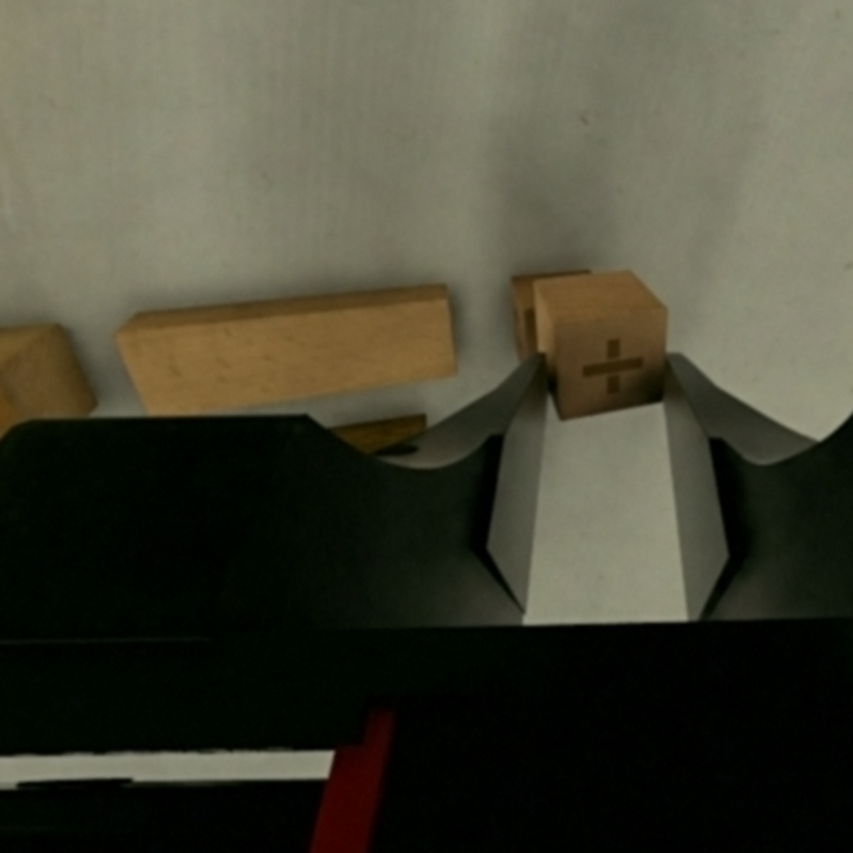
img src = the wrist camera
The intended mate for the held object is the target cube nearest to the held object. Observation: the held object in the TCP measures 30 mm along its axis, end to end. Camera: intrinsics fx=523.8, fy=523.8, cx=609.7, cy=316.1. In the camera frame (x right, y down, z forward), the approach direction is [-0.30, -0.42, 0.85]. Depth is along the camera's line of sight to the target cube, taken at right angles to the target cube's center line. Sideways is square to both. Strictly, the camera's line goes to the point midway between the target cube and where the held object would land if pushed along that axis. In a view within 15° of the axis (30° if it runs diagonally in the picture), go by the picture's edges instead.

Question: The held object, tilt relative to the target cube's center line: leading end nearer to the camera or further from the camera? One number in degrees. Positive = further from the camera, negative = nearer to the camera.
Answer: +0.6
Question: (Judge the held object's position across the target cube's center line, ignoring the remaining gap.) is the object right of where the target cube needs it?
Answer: yes
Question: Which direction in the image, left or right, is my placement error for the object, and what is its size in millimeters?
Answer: Right, 8.1 mm
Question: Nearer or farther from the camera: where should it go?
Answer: farther
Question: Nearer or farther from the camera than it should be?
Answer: nearer
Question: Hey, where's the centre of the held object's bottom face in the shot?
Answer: (584, 318)
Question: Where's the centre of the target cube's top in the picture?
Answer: (570, 345)
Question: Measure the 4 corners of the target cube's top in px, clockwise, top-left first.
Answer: (523, 308), (615, 299), (612, 377), (526, 390)
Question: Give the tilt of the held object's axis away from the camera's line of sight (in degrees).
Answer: 29.3
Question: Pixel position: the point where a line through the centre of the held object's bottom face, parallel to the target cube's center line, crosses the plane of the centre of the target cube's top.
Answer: (577, 306)
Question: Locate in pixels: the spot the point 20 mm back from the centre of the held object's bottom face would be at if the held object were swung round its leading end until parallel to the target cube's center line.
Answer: (603, 349)
